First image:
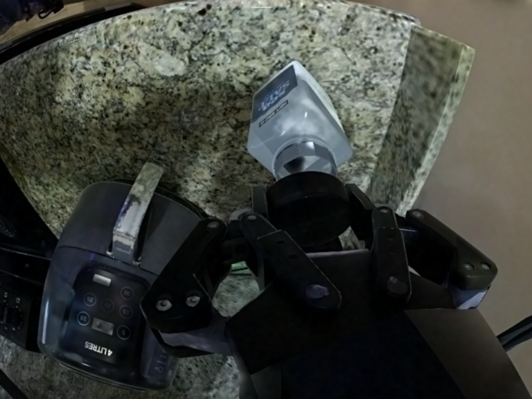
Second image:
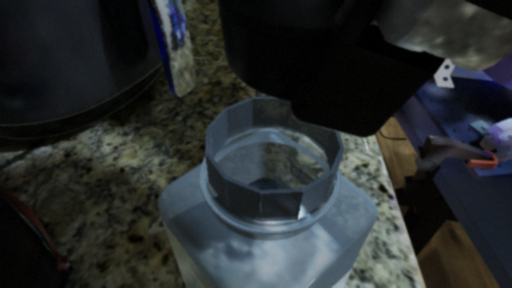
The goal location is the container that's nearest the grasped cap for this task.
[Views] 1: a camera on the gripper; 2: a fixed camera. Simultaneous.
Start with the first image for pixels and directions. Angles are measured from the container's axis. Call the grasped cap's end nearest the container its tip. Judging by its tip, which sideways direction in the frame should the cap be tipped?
Right
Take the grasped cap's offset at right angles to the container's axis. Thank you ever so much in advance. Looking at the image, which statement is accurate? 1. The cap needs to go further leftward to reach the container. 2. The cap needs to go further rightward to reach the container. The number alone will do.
2
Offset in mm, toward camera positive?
12.8 mm
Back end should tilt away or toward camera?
toward
